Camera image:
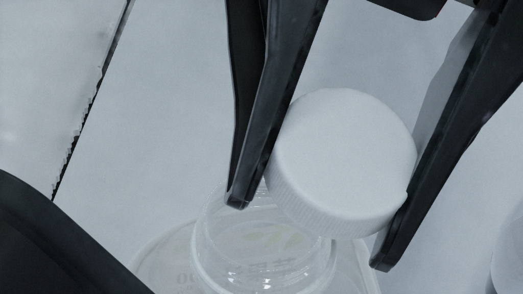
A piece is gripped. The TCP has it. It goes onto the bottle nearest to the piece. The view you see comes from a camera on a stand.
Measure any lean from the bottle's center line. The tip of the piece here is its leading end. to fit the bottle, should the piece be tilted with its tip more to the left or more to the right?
right
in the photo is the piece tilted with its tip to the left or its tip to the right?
left
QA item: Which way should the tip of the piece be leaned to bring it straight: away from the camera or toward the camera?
The tip should be leaned 9° toward the camera.
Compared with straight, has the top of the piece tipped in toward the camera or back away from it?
It has tipped 9 degrees in toward the camera.
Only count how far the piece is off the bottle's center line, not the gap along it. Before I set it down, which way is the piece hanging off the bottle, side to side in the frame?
Right
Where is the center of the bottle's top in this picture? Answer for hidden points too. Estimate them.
[264, 218]
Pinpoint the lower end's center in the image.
[334, 172]
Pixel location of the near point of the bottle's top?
[260, 272]
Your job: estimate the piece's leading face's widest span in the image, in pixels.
150 px
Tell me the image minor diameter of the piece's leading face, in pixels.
125 px
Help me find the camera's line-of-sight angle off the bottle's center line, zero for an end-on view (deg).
36°
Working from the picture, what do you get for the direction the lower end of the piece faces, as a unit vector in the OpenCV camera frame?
[-0.25, 0.47, 0.85]
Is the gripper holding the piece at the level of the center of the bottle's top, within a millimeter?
No
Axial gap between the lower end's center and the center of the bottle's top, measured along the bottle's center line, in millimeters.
21.3 mm
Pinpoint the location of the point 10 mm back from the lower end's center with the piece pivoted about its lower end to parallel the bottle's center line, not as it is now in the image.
[336, 148]
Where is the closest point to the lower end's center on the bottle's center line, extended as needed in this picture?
[265, 170]
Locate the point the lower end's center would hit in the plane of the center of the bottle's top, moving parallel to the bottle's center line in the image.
[330, 220]
